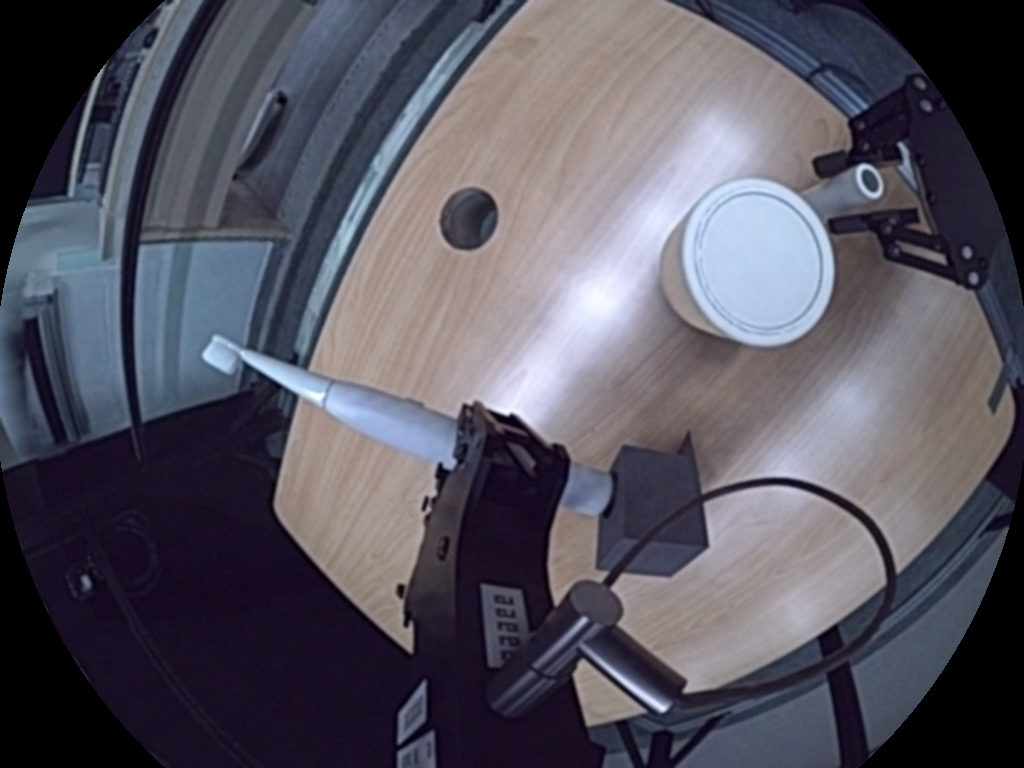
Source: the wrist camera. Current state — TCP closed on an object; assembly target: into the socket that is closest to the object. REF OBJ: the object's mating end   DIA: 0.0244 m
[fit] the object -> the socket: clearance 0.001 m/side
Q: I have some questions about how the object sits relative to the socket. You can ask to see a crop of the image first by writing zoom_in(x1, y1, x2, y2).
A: zoom_in(540, 430, 650, 540)
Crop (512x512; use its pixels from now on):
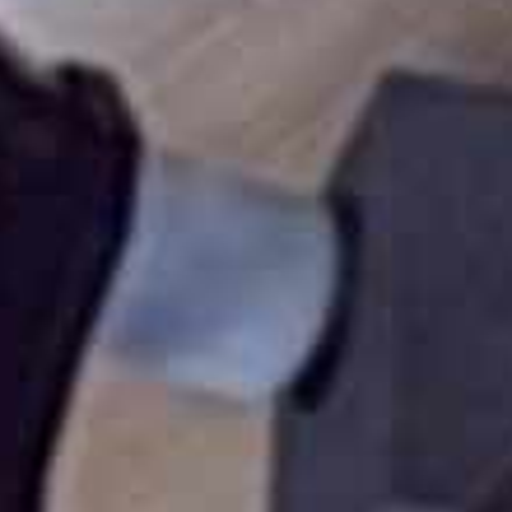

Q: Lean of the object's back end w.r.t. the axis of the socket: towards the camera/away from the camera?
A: Towards

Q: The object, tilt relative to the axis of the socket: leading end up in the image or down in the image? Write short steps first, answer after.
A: Leading end at (282, 297)
10 mm back along its center line: (206, 274)
If it were straight, that would be at (197, 282)
The difference has a component of 9.3 px up in the image
At about 8.94 px/mm, that's 9.3 / 8.94 = 1.0 mm
Its back end leans asin(1.0 / 10) = 6° that way, so its leading end points down in the image
Answer: Down

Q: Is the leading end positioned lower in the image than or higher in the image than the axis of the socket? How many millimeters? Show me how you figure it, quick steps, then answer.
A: Leading end at (282, 297), socket at (326, 303)
Gap along the axis ≈ 6.3 mm
Pushed straight in, it lands at (335, 306)
Its miss has a component of 1.7 px down in the image
Scale that way ≈ 8.7 px/mm
Offset = 1.7 / 8.7 = 0.2 mm
Answer: Lower, 0.2 mm

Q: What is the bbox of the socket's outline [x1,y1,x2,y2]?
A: [291, 192, 365, 415]

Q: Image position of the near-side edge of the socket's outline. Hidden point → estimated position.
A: (357, 308)

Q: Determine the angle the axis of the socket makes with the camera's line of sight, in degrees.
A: 75°

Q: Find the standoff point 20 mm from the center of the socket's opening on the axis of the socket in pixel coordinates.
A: (160, 273)

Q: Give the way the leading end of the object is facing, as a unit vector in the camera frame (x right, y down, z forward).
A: [0.92, 0.36, 0.15]
